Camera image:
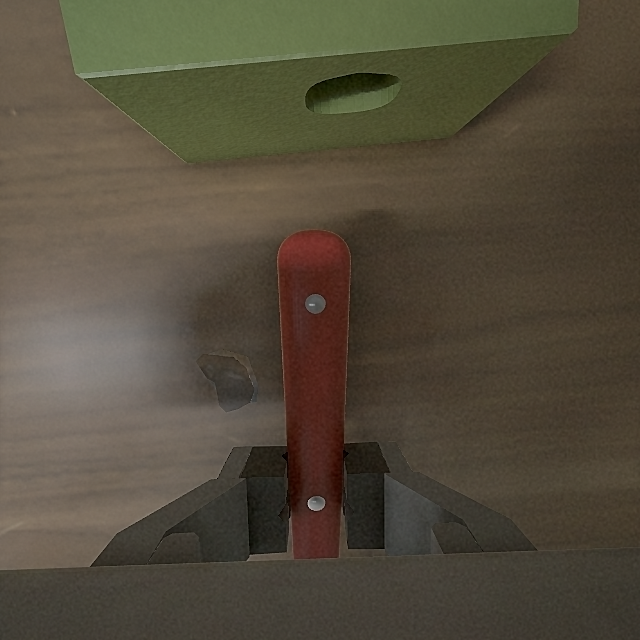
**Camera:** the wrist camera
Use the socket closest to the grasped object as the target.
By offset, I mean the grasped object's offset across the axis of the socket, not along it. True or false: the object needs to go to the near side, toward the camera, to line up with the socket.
False

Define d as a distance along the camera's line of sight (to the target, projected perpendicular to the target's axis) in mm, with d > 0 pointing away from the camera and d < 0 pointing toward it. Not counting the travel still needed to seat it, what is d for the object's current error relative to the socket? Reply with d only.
-1.3
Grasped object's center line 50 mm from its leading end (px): [315, 433]
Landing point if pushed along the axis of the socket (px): [300, 100]
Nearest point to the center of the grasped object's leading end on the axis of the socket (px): [361, 224]
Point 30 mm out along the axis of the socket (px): [363, 242]
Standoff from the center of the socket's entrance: 26.2 mm
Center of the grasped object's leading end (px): [313, 229]
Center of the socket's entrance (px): [352, 95]
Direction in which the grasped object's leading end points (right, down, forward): [0.00, -0.98, -0.19]
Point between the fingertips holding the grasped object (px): [315, 466]
